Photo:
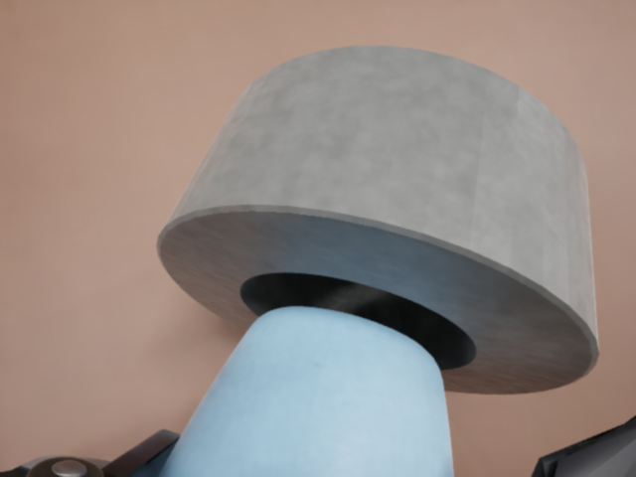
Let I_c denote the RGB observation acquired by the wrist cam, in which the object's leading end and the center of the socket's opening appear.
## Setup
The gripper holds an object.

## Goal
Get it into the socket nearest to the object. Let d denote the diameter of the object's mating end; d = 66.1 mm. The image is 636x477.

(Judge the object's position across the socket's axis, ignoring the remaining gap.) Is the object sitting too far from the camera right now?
Yes
